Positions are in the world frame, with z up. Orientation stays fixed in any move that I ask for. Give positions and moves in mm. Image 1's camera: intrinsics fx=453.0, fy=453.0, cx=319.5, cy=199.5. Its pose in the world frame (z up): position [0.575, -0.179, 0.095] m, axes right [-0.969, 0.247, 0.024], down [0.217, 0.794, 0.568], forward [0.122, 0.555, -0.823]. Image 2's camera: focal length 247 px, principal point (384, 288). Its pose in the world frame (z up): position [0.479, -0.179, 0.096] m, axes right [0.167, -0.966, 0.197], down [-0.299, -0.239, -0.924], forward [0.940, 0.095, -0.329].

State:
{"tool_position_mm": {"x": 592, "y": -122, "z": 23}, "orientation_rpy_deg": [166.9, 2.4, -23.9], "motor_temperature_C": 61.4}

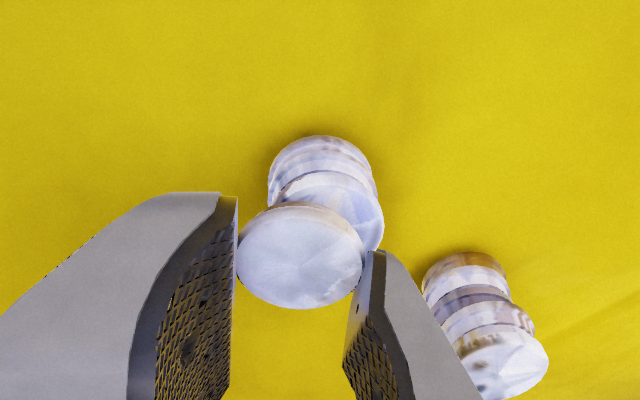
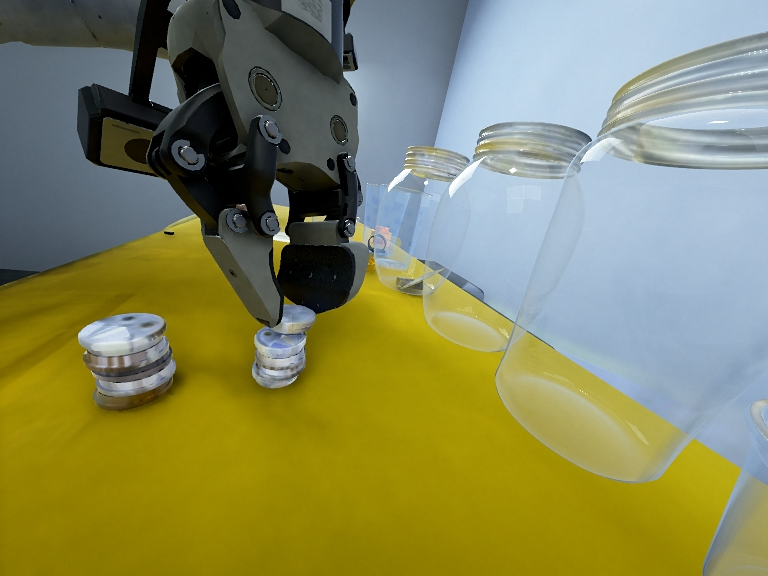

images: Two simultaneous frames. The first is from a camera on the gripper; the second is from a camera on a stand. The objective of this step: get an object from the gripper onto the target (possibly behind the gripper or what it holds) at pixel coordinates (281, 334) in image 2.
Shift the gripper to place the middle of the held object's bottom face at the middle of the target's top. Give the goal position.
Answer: {"x": 587, "y": -120, "z": 18}
